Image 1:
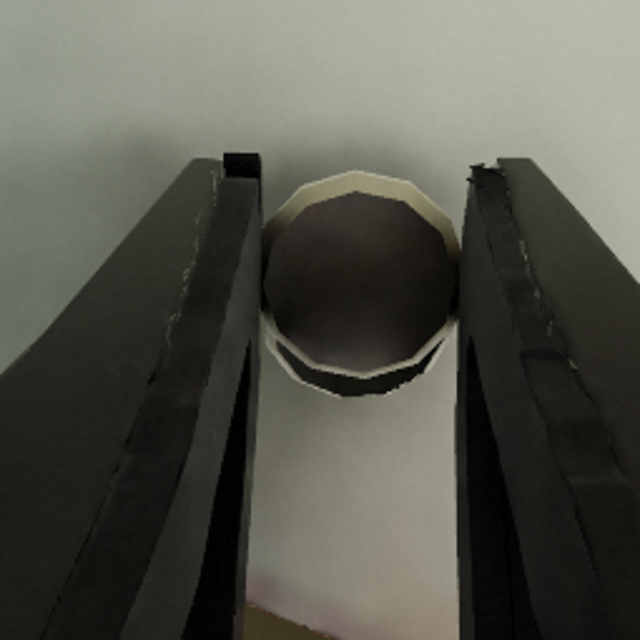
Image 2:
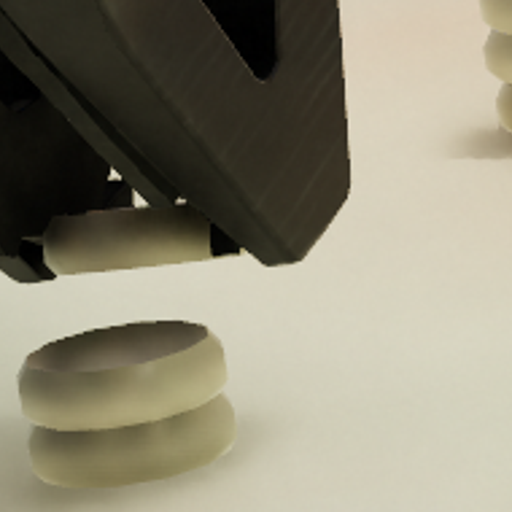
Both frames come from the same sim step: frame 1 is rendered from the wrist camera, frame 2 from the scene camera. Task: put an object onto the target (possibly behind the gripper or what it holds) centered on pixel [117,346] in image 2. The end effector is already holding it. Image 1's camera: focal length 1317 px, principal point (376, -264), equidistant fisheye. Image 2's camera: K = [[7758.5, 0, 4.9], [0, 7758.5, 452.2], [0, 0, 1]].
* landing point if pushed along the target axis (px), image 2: (161, 319)
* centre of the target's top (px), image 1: (360, 325)
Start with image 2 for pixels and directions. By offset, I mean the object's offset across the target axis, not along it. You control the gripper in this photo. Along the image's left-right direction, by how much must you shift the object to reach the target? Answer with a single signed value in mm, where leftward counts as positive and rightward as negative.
+4 mm
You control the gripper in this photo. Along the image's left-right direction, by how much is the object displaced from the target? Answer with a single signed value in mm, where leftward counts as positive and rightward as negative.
-4 mm
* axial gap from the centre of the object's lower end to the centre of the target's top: 4 mm
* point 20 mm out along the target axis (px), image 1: (378, 455)
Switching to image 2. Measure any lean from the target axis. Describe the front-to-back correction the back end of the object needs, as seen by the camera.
Leaning toward the camera
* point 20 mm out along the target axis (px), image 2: (73, 91)
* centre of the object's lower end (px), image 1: (359, 269)
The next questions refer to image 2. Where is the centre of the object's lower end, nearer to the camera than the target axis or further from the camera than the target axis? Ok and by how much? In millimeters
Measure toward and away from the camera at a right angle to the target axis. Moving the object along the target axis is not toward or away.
further, 6 mm
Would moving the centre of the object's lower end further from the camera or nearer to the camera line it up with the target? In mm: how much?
nearer, 6 mm
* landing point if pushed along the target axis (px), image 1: (356, 246)
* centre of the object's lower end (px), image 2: (152, 264)
